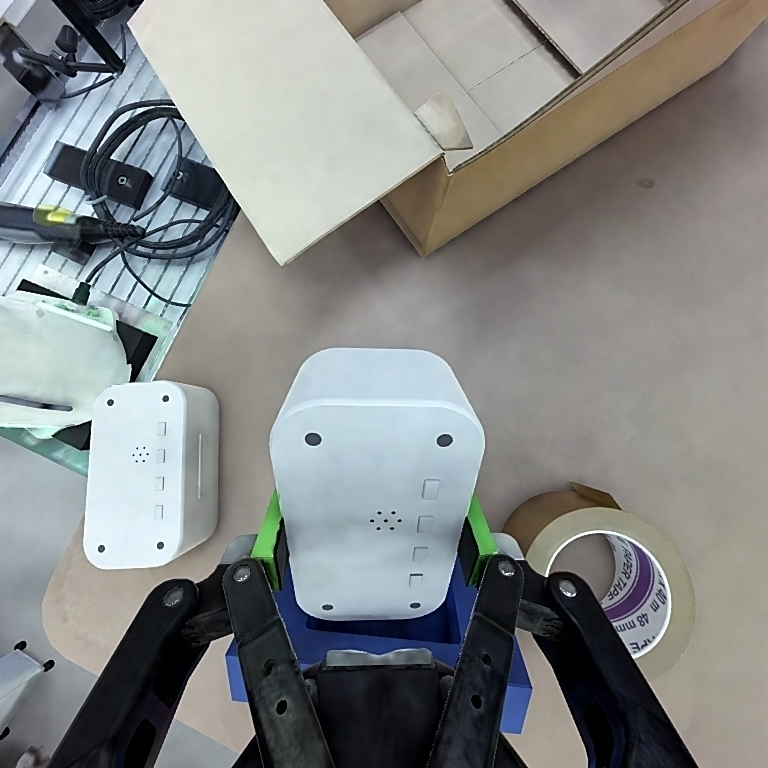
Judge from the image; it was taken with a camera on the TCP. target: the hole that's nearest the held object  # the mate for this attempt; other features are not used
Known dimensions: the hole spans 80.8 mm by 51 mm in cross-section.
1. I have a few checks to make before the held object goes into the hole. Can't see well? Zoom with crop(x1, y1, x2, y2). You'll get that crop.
crop(140, 280, 580, 720)
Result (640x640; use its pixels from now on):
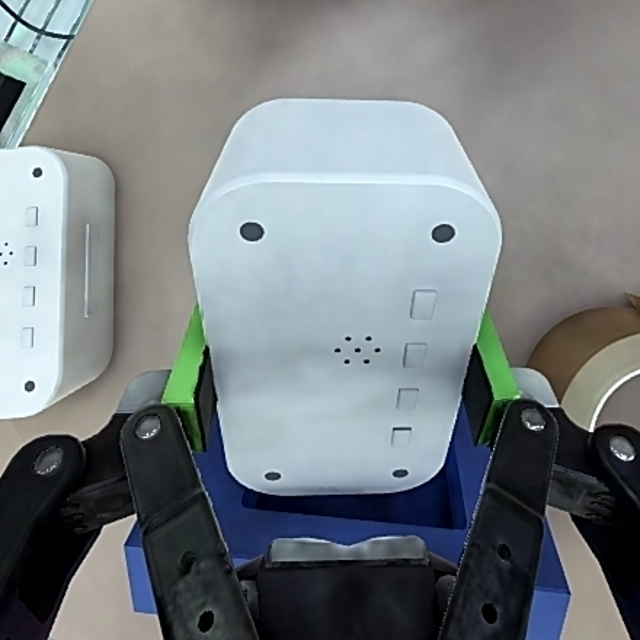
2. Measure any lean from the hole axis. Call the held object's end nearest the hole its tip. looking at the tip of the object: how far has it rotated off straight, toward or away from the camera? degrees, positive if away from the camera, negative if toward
+12°
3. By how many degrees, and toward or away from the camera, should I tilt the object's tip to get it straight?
12 degrees, toward the camera.
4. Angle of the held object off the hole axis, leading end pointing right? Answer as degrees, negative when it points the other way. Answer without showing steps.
-1
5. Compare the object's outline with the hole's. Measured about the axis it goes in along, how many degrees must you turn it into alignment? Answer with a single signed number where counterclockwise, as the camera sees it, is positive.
-7 degrees
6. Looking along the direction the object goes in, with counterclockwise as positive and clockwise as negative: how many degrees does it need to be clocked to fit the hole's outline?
-7°
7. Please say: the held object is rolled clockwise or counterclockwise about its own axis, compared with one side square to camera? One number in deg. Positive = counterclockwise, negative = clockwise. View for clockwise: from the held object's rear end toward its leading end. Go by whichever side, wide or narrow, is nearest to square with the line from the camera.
3
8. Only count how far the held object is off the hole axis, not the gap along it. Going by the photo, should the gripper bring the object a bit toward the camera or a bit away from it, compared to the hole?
A bit toward the camera, 1.9 mm.
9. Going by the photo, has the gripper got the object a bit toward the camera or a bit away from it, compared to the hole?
A bit away from the camera, 1.9 mm.
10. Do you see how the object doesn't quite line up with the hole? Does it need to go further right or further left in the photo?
It needs to go further right.
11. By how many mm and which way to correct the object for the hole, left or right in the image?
8.8 mm right
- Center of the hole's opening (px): [356, 451]
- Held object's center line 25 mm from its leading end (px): [337, 394]
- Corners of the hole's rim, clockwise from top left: [274, 392], [448, 407], [468, 531], [239, 507]
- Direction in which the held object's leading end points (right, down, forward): [-0.04, 0.88, 0.48]
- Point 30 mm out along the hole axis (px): [360, 392]
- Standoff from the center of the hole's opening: 7.4 mm
